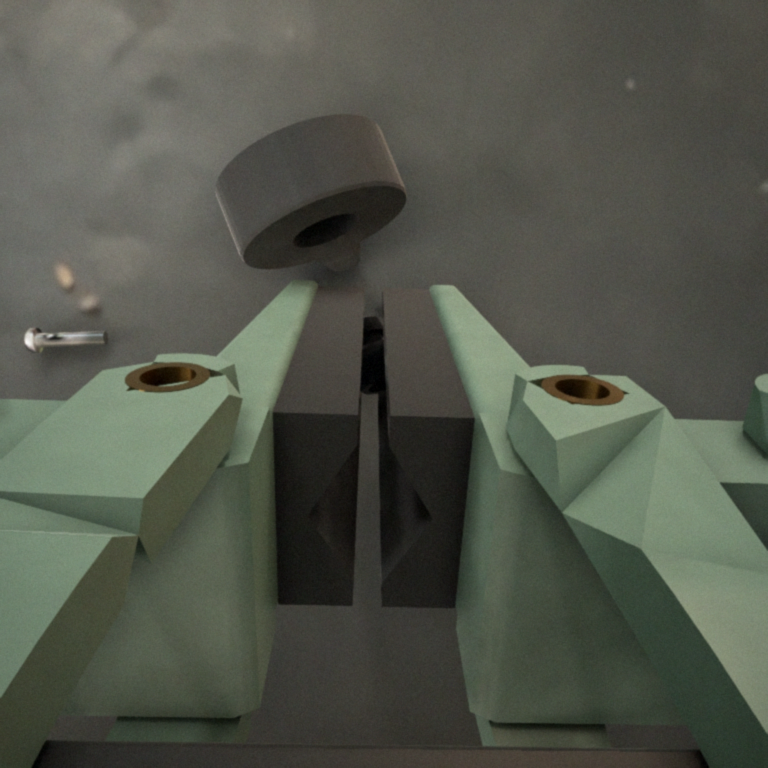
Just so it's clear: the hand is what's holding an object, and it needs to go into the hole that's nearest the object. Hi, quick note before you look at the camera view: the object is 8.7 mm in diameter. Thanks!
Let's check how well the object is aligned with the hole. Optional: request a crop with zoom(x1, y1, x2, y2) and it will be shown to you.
zoom(190, 160, 460, 430)
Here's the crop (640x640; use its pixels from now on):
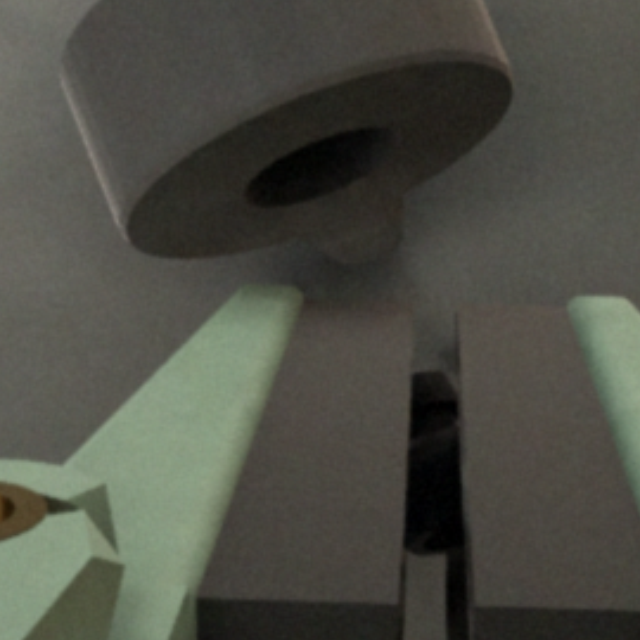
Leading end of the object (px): (411,382)
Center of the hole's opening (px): (322,168)
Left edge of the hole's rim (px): (243,200)
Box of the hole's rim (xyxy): [243, 126, 401, 207]
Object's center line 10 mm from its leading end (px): (456,513)
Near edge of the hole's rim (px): (312,142)
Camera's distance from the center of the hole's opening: 10.8 cm
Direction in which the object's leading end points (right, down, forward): [-0.31, -0.91, 0.28]
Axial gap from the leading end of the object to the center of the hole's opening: 0.017 m
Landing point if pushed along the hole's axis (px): (322,161)

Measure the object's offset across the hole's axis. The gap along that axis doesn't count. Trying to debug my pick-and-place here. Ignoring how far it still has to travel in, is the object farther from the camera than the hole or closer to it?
Closer

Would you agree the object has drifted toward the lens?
Yes

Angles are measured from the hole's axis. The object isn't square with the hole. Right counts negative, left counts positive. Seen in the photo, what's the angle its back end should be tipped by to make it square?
-3°

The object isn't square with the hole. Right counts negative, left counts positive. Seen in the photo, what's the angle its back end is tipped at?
3°

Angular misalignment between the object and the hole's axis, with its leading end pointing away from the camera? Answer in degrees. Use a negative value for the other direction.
13
